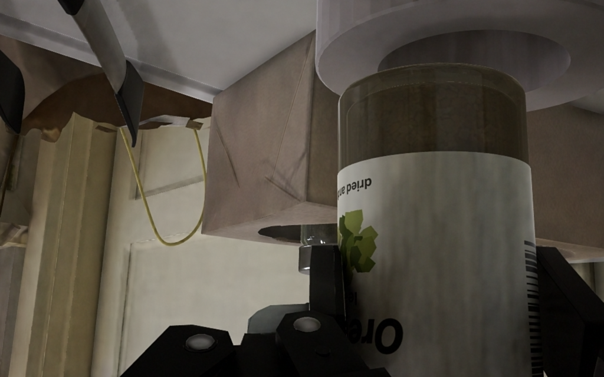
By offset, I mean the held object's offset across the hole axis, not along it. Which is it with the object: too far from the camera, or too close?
Too close to the camera, 11 mm.

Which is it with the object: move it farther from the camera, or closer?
Move it farther from the camera, 11 mm.

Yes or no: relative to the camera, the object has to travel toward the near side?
No

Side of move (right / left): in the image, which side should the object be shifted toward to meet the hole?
Right
